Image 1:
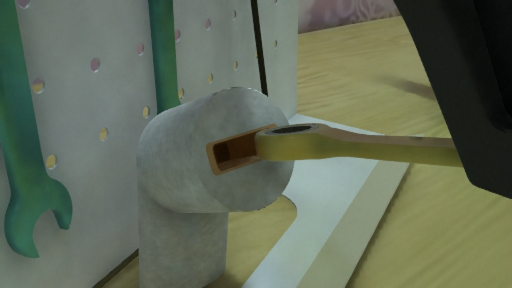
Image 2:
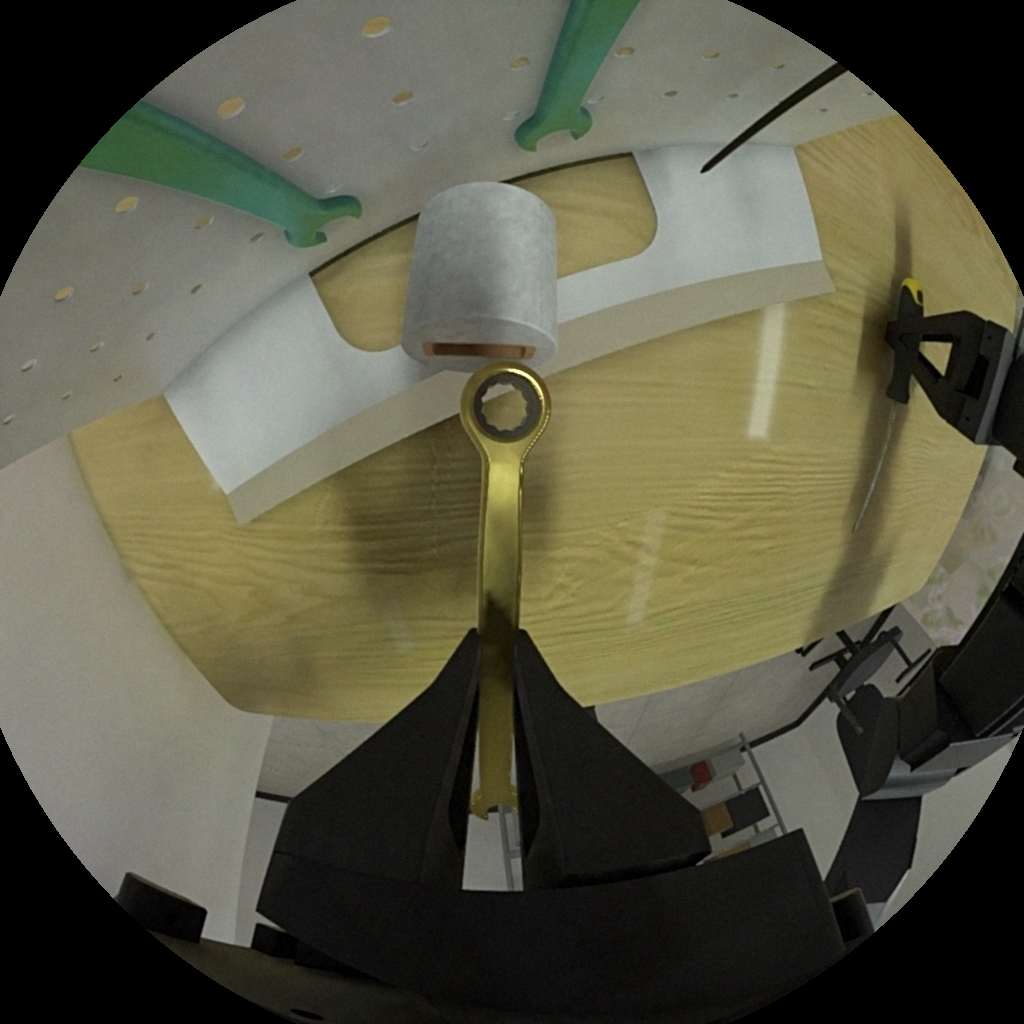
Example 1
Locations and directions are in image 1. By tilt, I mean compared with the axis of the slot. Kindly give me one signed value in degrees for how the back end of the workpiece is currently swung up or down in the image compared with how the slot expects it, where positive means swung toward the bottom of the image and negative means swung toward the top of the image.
+9°

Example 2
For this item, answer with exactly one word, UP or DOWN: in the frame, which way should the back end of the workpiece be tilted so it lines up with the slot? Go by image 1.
UP

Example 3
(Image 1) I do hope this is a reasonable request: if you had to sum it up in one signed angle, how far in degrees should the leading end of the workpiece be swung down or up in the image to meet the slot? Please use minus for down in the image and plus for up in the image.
-9°

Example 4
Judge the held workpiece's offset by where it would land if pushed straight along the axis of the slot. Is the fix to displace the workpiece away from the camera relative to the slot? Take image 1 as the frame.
No

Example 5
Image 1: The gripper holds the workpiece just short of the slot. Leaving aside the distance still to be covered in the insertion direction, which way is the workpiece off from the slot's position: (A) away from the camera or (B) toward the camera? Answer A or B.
A

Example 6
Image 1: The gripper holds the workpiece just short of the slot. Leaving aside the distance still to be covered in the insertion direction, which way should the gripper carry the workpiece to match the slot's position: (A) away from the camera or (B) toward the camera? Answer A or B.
B

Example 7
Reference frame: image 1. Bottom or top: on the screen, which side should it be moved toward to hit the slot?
bottom

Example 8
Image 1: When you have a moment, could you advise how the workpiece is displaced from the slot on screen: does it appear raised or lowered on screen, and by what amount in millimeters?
Raised, 1 mm

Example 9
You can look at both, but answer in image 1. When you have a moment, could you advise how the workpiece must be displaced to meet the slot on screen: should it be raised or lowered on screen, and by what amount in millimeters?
Lowered, 1 mm

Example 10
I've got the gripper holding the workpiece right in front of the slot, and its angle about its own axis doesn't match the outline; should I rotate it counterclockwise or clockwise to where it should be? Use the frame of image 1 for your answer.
Rotate it 3° counterclockwise.

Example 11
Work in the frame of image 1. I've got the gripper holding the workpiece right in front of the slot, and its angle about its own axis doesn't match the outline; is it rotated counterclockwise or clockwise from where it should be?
It's rotated 3° clockwise from where it should be.

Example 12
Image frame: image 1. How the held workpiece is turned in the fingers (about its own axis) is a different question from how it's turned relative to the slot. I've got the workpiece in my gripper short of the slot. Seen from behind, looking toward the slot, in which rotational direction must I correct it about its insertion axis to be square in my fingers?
Counter-clockwise

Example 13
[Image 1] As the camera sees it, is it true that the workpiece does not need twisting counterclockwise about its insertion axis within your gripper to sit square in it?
No

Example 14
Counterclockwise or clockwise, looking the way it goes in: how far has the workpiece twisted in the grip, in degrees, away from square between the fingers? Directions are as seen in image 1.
clockwise, 7 degrees
